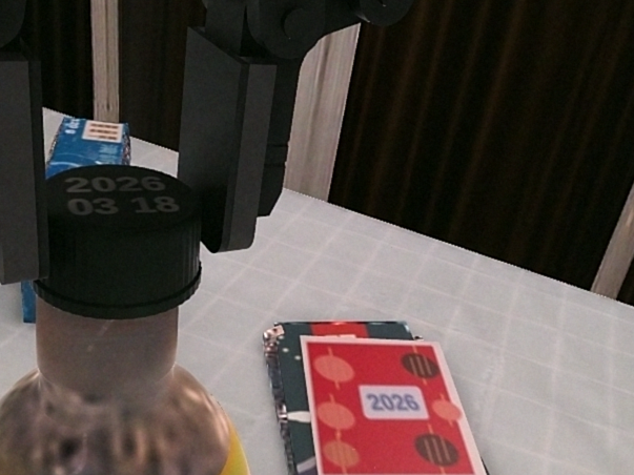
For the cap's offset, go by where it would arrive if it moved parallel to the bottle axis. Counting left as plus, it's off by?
-1.3 mm
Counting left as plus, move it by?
1.3 mm
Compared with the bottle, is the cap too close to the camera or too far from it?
Too far
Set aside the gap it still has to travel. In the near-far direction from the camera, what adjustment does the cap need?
Move it nearer the camera.
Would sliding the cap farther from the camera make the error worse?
Yes
